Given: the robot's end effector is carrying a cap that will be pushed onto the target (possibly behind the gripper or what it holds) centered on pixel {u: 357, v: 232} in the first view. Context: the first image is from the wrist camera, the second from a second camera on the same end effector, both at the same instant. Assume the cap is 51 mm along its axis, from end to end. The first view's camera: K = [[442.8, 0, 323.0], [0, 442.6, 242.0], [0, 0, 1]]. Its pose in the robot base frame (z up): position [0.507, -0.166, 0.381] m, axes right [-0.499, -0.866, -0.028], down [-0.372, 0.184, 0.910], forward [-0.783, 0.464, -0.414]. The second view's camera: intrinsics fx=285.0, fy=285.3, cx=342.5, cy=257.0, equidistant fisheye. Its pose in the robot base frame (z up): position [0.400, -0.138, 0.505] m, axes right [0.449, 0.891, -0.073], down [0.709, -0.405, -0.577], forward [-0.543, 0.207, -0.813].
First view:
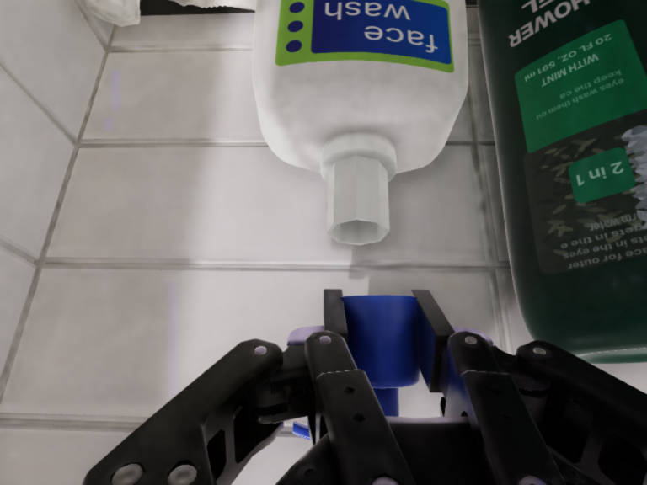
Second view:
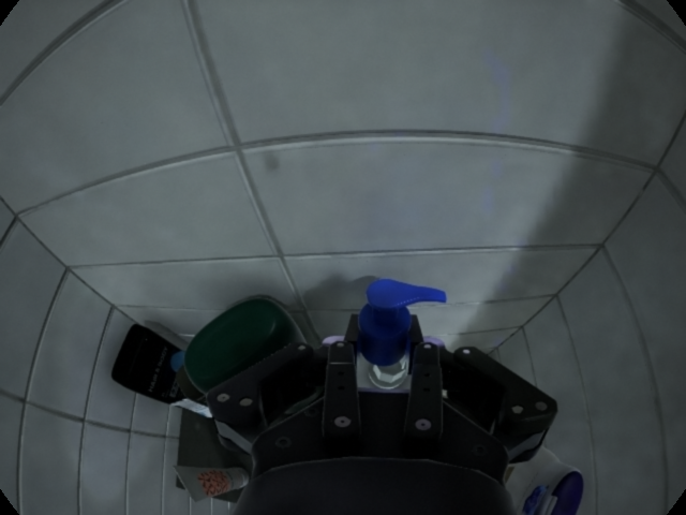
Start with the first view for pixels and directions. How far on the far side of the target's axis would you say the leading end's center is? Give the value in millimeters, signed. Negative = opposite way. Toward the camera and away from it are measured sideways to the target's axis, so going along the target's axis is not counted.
3
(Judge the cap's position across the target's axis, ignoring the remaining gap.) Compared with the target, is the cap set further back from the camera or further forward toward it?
Further back
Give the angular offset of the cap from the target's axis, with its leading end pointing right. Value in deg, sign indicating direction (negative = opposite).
0
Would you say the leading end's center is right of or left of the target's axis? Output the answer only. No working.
right
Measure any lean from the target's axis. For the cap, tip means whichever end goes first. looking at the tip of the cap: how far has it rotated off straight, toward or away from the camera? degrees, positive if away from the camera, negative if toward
-13°
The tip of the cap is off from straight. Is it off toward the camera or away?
toward
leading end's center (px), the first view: (377, 297)
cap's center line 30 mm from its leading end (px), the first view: (379, 379)
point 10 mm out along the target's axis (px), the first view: (358, 255)
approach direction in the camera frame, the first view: [0.03, -0.91, 0.41]
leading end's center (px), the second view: (383, 345)
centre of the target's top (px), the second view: (391, 359)
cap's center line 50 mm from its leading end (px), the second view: (385, 293)
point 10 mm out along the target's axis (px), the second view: (392, 355)
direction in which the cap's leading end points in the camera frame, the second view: [0.08, 0.75, 0.66]
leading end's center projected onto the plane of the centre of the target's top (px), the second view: (381, 356)
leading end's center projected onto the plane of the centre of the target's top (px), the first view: (375, 235)
